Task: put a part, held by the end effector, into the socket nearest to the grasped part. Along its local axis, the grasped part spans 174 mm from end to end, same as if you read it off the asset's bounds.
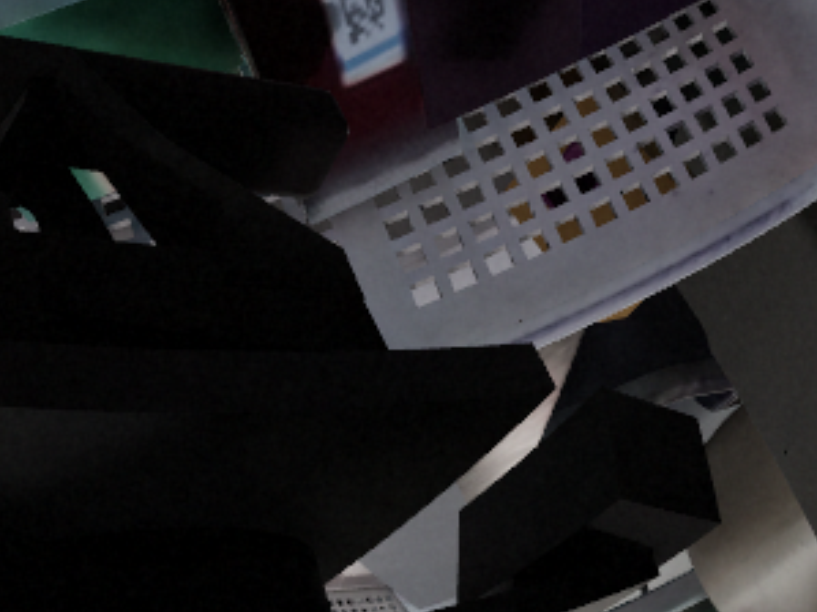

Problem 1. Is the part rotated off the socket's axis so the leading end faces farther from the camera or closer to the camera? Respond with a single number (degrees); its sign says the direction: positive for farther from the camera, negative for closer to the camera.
-15
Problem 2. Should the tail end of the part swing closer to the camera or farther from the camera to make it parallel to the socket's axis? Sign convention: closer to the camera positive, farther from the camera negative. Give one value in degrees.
+15
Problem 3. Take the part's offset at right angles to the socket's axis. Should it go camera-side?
No.
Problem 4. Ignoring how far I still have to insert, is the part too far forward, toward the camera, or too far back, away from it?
It's too far forward.
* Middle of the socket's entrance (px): [573, 179]
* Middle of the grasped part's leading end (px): [327, 146]
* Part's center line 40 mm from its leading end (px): [168, 122]
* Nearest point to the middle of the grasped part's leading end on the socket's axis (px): [291, 141]
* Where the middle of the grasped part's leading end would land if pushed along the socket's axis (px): [600, 183]
